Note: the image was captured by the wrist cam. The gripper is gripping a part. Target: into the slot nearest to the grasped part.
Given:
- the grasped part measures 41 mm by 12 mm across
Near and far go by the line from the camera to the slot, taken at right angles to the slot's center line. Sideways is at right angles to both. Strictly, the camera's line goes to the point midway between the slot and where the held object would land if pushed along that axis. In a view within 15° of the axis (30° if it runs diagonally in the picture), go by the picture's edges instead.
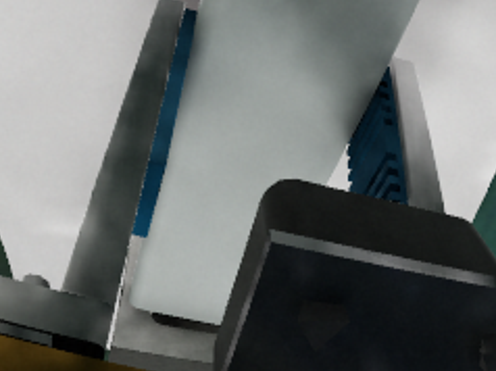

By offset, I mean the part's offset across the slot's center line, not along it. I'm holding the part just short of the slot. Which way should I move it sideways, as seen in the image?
Right.
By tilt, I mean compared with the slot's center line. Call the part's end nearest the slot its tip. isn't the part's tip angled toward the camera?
yes
